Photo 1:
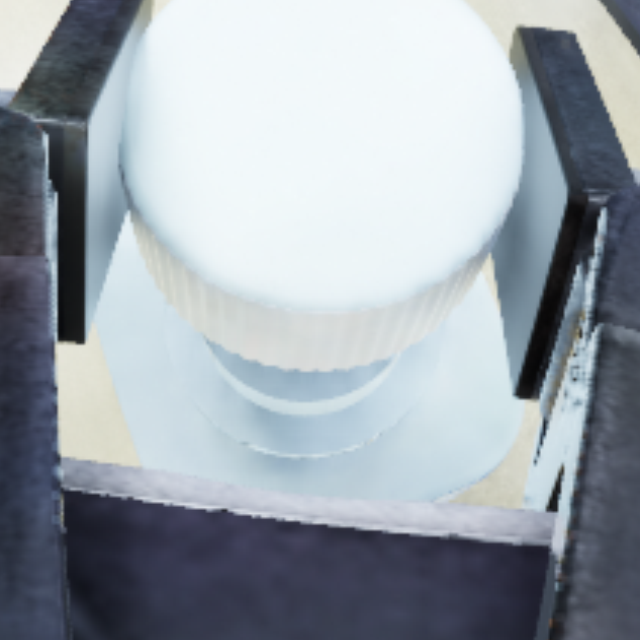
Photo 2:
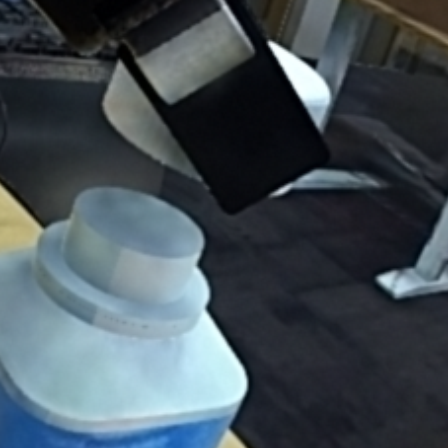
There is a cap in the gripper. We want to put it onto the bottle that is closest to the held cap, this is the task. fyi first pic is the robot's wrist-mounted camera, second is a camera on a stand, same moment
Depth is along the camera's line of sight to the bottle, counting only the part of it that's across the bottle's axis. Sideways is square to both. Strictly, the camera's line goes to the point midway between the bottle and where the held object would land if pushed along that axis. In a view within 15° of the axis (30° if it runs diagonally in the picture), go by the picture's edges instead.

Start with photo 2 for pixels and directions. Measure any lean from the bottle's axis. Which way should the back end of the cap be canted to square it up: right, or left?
It should be canted left.
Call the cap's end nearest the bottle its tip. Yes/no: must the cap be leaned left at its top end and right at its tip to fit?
yes
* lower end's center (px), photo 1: (313, 194)
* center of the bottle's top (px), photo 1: (305, 292)
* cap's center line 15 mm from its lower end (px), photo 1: (320, 135)
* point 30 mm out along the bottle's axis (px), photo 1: (307, 216)
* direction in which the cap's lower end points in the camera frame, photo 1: [-0.02, 0.38, 0.92]
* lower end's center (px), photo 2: (198, 140)
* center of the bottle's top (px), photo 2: (140, 220)
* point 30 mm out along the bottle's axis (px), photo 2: (185, 87)
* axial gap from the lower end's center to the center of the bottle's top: 20.3 mm
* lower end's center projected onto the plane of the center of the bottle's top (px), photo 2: (167, 228)
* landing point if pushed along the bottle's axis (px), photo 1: (311, 248)
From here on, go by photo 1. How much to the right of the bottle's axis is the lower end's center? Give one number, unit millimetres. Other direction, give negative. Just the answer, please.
0.5
